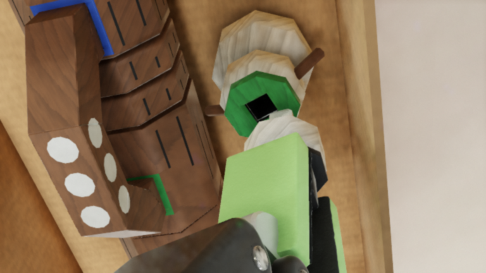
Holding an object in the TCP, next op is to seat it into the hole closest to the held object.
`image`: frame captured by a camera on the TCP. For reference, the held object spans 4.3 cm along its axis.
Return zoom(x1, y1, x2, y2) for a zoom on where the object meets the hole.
zoom(210, 30, 370, 190)
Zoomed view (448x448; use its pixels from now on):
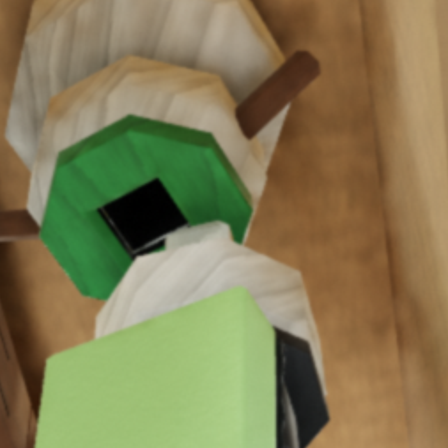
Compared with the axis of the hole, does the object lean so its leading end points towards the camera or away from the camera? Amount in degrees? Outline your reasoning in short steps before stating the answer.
If it were straight, the object would be seen about 31° from end-on
It's seen about 36° from end-on
Its back end leans 36 - 31 = 5° away from the camera, so its leading end points towards the camera
Answer: towards, 5 degrees
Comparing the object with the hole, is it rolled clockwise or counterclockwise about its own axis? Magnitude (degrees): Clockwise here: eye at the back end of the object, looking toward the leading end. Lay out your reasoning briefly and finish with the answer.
Across its leading end, its midline runs from x=178, y=247 to x=230, y=235
Matched to the hole, that would run from x=180, y=252 to x=227, y=230
So it's rolled about 14° clockwise
Answer: clockwise, 14 degrees
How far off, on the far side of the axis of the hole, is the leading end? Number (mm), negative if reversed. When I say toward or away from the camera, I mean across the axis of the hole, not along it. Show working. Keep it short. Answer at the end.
Leading end at x=204, y=241, hole at x=145, y=225
Gap along the axis ≈ 0.7 mm
Pushed straight in, it lands at x=204, y=238
Its miss has a component of 14.0 px away from the camera
Scale that way ≈ 6.82 px/mm
Offset = 14.0 / 6.82 = 2.1 mm
Answer: 2.1
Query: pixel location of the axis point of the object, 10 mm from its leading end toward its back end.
x=206, y=290
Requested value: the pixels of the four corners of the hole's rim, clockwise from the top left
x=88, y=212, x=160, y=175, x=201, y=237, x=131, y=272
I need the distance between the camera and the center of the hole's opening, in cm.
18.2 cm
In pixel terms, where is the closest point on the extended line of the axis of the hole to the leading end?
x=145, y=228
